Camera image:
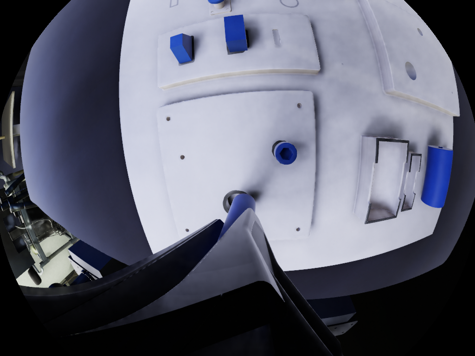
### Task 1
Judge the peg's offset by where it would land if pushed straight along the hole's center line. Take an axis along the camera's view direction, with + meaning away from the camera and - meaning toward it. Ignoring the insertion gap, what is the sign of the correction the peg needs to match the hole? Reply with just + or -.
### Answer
+

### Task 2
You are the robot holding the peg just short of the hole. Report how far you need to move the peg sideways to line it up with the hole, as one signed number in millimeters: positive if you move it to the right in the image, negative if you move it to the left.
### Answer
-4 mm

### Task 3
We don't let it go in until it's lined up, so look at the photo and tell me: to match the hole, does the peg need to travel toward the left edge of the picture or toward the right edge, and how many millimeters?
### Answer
Toward the left edge, 4 mm
